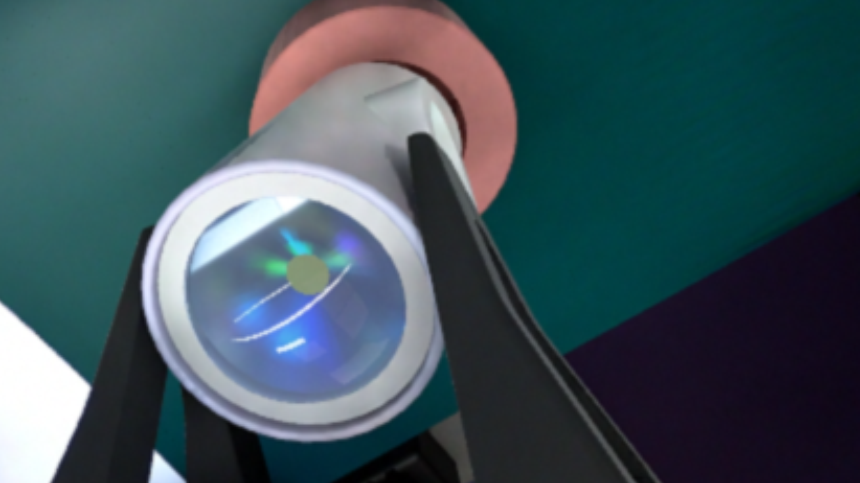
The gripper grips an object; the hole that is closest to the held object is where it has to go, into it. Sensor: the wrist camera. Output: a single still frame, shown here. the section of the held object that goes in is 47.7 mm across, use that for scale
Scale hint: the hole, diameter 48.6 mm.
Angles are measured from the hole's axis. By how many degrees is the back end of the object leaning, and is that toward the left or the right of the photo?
10°, toward the left.
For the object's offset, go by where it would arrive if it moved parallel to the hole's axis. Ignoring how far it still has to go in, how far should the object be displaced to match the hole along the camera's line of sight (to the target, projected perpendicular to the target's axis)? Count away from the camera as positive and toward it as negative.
+3.0 mm
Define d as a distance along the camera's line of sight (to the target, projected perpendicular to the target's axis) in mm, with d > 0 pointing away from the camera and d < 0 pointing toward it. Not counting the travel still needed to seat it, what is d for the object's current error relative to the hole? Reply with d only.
-3.0
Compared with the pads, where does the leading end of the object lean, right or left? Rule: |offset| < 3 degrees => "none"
none
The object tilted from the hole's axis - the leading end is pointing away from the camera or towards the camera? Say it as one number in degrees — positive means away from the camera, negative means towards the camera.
9
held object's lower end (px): (373, 148)
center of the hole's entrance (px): (383, 142)
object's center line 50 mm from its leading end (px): (341, 209)
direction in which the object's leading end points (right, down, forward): [0.18, -0.33, 0.93]
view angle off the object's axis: 17 degrees
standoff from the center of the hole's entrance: 10.2 mm
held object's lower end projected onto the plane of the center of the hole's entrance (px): (371, 135)
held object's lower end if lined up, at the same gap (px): (386, 156)
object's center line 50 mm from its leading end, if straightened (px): (390, 234)
